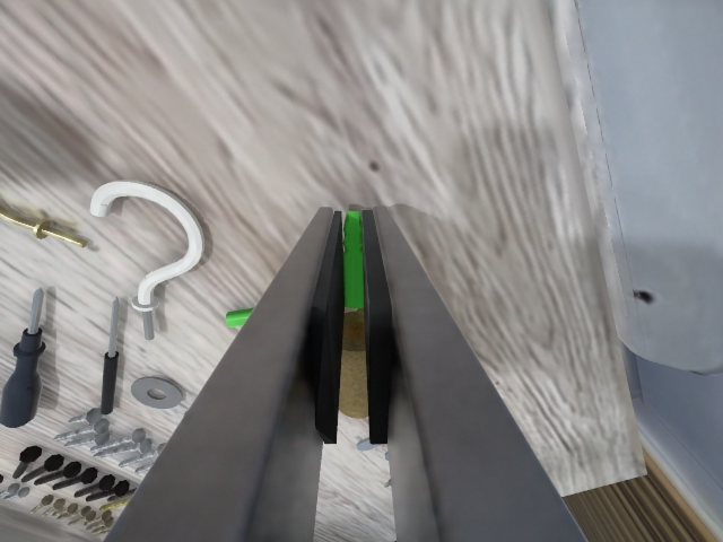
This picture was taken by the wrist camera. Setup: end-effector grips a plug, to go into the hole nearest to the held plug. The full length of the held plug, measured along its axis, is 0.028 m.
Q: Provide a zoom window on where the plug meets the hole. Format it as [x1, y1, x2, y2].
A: [240, 180, 440, 380]
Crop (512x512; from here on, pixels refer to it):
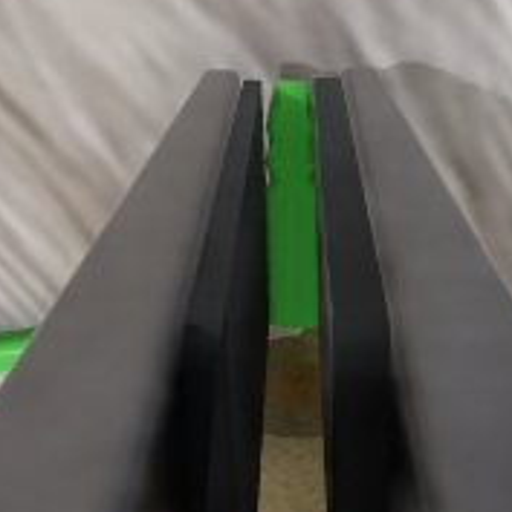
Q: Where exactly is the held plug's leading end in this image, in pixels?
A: (296, 320)
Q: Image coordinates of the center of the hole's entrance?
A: (300, 382)
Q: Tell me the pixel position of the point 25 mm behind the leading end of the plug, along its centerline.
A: (291, 108)
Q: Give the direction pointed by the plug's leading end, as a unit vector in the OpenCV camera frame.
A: [0.02, 0.99, 0.16]
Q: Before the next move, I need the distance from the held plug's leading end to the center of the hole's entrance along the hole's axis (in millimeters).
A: 6 mm
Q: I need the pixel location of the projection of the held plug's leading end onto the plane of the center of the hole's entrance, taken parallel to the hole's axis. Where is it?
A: (298, 359)
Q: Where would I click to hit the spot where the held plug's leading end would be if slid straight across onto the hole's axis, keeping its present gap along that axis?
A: (299, 343)
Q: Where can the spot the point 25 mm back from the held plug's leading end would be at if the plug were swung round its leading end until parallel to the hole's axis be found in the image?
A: (289, 128)
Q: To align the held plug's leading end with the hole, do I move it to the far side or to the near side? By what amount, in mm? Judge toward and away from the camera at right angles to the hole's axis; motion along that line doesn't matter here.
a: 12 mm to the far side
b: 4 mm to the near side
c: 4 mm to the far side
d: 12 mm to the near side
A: b
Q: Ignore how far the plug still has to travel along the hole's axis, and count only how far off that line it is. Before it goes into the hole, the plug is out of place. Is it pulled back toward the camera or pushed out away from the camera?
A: Pushed out
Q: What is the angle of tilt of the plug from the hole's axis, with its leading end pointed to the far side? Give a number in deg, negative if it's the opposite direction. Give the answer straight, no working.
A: -23
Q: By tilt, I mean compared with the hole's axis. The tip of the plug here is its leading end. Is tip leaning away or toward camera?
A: toward
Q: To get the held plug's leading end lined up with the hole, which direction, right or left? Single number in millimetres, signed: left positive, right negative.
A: 0
